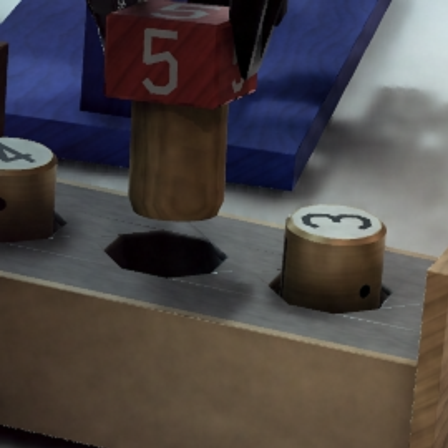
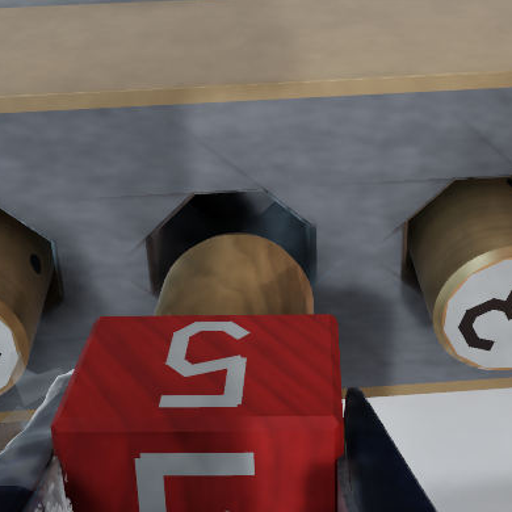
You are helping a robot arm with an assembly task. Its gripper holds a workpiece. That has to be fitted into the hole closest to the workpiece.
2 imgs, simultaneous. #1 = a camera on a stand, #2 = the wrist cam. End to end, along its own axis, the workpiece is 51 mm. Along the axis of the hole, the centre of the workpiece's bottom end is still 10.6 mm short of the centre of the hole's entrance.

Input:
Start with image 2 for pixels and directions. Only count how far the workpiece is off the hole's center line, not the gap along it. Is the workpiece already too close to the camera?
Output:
Yes

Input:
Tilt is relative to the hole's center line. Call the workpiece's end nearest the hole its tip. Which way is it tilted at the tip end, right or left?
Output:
right

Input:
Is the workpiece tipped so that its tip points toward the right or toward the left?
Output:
Its tip points toward the right.

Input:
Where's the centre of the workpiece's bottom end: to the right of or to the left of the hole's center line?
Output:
Right

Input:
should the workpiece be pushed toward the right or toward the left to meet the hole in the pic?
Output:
toward the left

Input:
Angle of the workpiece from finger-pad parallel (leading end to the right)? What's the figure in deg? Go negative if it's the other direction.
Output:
1

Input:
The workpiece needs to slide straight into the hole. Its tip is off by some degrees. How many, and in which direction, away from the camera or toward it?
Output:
8 degrees, away from the camera.

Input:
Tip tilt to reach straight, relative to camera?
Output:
8° toward the camera.
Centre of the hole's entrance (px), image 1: [165, 253]
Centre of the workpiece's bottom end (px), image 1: [175, 212]
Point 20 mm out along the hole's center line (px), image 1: [171, 179]
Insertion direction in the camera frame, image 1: [-0.10, 0.92, 0.37]
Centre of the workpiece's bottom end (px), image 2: [239, 291]
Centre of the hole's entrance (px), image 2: [232, 262]
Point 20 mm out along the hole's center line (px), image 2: [234, 342]
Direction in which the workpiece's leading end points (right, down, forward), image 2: [0.02, -0.30, 0.95]
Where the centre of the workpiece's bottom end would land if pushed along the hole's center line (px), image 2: [238, 251]
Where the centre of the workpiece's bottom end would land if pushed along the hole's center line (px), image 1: [172, 251]

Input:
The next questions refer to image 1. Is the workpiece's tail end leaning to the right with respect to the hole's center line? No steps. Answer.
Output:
No

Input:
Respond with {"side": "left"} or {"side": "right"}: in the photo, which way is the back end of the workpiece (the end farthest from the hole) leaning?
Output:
{"side": "left"}
